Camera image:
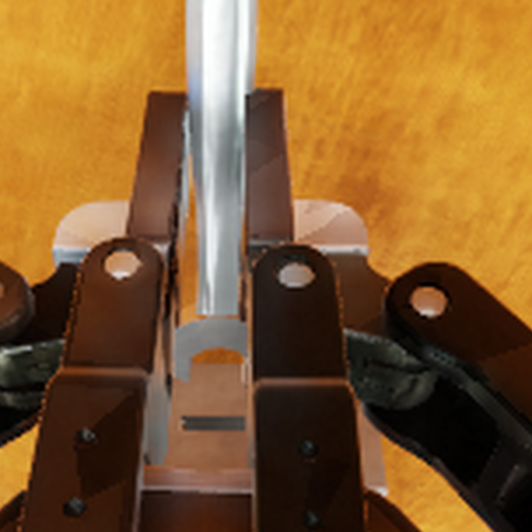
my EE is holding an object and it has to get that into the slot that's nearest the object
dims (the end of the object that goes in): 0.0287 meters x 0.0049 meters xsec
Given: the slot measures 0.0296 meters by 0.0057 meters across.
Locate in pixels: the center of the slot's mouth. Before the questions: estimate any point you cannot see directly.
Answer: (234, 423)
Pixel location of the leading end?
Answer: (219, 377)
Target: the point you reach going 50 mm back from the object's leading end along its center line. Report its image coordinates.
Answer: (220, 237)
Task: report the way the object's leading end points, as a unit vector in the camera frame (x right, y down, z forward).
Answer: [0.00, 0.81, 0.59]
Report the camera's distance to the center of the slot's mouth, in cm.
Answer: 24.1 cm
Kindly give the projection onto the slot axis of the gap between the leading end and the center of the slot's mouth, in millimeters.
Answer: 29.2 mm
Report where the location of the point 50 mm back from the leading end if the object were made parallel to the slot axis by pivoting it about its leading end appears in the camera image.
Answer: (214, 214)
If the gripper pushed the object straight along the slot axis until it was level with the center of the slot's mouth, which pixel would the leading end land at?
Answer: (221, 450)
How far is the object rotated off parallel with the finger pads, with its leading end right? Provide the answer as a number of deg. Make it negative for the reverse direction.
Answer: 0
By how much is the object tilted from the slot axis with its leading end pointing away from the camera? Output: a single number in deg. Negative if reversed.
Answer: 8
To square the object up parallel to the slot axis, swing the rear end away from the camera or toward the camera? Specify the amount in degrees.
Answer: Away, 8°
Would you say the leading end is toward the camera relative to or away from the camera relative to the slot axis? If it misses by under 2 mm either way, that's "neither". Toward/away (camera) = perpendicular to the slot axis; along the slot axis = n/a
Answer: Toward
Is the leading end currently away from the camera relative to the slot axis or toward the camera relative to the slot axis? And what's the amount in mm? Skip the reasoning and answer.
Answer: Toward, 9.3 mm
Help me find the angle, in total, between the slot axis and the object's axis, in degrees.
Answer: 8°
